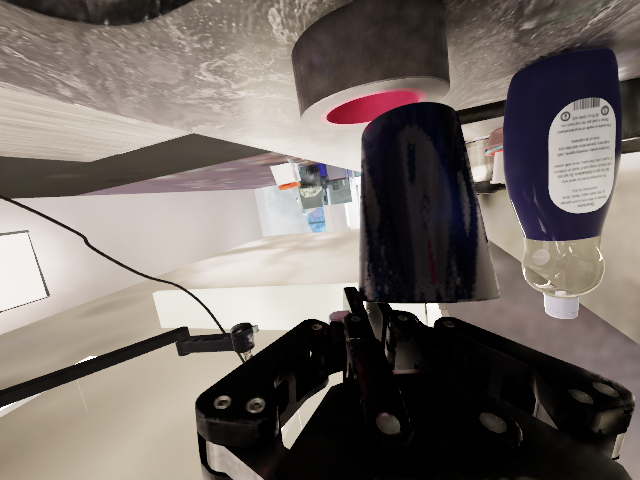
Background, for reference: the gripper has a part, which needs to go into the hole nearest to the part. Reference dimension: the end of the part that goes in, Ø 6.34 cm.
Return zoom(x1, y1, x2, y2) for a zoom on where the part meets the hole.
zoom(280, 70, 640, 430)
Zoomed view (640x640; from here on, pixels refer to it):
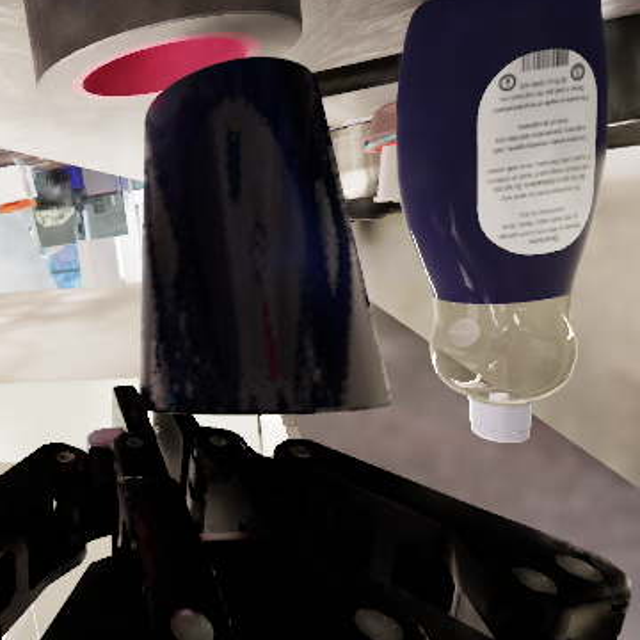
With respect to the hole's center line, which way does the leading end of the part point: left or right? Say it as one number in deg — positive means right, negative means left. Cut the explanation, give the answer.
1
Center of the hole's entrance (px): [162, 71]
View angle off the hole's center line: 75 degrees
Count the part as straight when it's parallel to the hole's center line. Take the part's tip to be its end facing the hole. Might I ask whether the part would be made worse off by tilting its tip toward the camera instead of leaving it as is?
No
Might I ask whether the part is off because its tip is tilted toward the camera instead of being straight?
No
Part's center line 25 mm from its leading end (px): [232, 172]
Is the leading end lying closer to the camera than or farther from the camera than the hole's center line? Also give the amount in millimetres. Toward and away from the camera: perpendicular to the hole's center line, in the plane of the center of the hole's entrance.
Can't tell exactly from this view: probably between 24.0 mm closer and 12.0 mm closer. I'd look again from closer, or from another side.
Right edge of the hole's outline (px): [248, 51]
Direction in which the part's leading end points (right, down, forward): [-0.04, -0.99, 0.15]
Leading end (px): [226, 107]
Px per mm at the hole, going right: 2.5
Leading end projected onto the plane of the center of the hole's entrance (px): [220, 44]
